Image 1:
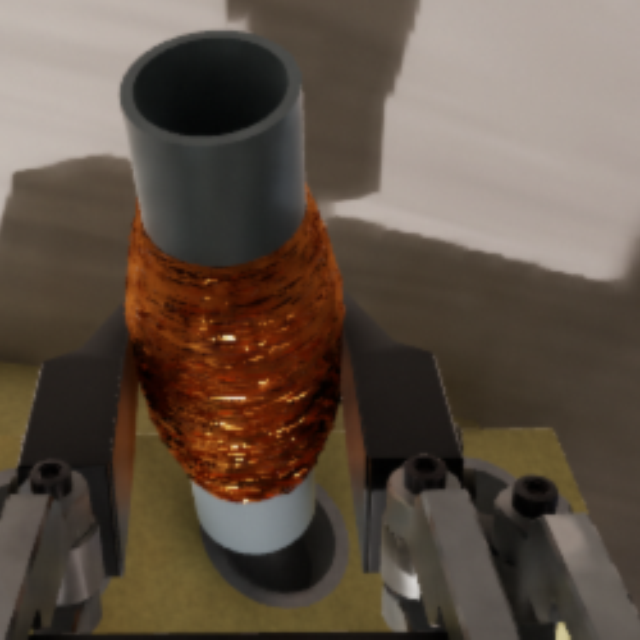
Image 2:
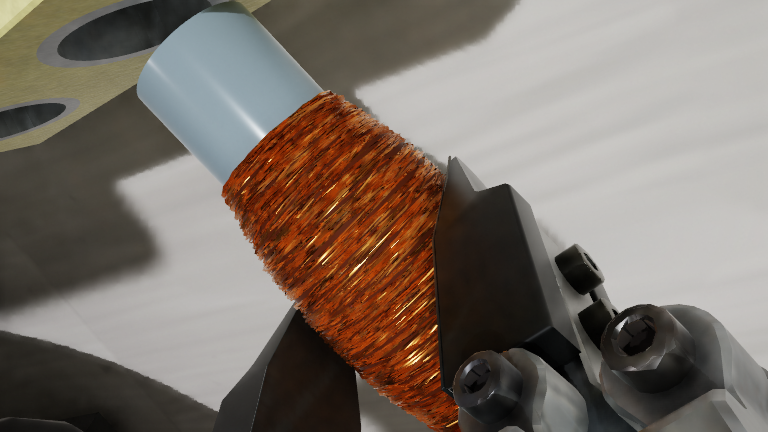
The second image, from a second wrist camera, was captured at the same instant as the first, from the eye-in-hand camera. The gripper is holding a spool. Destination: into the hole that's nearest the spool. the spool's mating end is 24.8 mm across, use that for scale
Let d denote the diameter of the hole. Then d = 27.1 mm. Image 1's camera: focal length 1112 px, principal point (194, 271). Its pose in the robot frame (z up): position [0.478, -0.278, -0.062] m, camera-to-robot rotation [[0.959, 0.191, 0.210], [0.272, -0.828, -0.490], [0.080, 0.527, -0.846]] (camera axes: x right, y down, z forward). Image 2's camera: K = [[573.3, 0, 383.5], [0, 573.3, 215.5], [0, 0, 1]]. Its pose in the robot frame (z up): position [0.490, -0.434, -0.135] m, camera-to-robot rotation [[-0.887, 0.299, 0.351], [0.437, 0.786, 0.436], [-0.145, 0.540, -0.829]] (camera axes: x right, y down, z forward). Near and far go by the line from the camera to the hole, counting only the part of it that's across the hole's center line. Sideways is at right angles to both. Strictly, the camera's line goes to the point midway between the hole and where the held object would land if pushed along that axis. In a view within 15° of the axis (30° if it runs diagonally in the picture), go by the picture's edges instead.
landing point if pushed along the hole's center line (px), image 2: (177, 15)
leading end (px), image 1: (255, 499)
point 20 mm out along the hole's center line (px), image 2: (185, 137)
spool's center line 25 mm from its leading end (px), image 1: (248, 431)
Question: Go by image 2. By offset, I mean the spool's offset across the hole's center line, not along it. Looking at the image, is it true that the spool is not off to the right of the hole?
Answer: No
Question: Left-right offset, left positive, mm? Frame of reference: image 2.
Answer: -7.2 mm
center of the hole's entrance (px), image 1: (275, 531)
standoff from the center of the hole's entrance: 0.0072 m
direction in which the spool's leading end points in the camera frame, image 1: [0.09, 0.67, 0.74]
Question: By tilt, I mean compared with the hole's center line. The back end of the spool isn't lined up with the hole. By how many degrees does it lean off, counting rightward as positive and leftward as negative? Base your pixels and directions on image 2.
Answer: +19°
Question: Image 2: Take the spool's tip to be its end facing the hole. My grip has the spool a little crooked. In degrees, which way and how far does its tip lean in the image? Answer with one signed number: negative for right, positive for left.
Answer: 19°
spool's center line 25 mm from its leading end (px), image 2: (290, 156)
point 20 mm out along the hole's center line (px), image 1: (309, 487)
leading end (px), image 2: (194, 54)
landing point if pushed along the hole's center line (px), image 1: (244, 515)
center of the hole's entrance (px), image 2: (138, 30)
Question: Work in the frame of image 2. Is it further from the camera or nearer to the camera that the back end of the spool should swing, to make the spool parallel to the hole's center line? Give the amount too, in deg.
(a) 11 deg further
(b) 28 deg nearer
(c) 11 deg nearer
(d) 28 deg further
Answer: a
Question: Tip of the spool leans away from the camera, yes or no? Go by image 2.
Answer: Yes
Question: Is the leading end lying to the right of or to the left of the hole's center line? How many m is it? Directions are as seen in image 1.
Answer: 0.0072 m left
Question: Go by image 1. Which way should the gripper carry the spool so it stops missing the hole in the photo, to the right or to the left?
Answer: It should carry it to the right.
